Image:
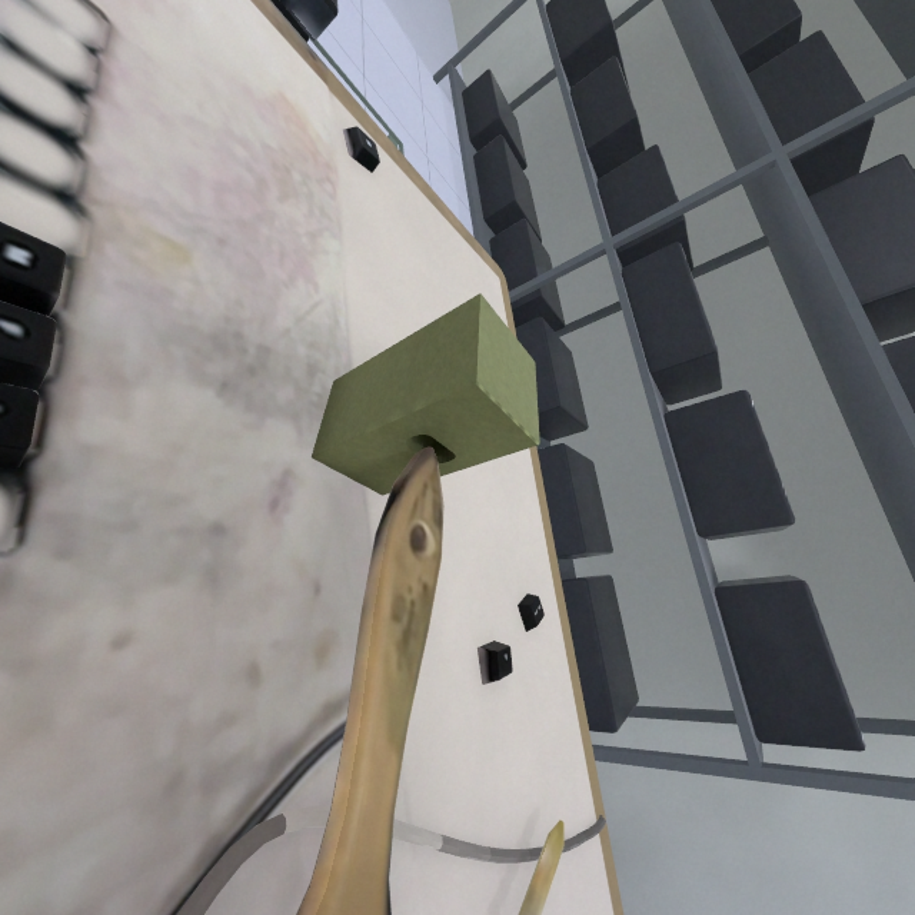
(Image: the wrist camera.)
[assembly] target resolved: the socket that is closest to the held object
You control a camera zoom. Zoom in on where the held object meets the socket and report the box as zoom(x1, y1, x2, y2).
zoom(310, 380, 560, 630)
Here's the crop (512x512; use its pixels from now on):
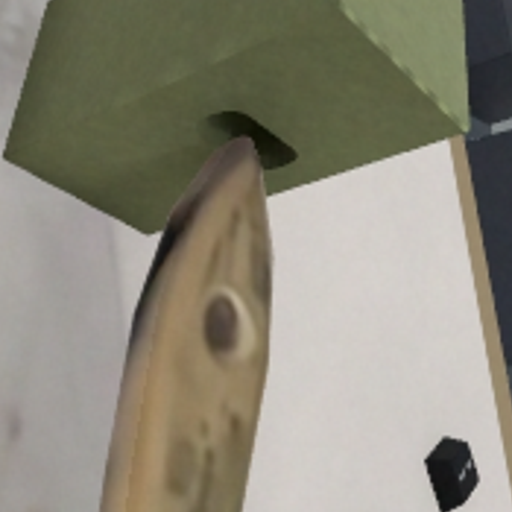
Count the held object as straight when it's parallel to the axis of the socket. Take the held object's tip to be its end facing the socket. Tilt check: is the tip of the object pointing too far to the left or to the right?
right
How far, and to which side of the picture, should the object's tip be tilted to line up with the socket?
2° to the left
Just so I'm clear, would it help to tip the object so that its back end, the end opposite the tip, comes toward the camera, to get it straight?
No
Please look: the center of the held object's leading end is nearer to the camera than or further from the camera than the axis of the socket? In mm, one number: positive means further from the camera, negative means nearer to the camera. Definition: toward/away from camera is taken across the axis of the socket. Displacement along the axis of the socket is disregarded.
-3
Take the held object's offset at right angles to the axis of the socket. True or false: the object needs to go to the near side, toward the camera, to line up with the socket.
False
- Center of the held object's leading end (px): (240, 141)
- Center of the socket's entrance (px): (246, 142)
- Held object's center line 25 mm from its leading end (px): (217, 280)
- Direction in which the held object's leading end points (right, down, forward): [0.09, -0.81, 0.58]
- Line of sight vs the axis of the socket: 58 degrees
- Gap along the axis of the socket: 2 mm
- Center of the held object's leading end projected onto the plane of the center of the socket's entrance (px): (241, 130)
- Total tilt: 4 degrees
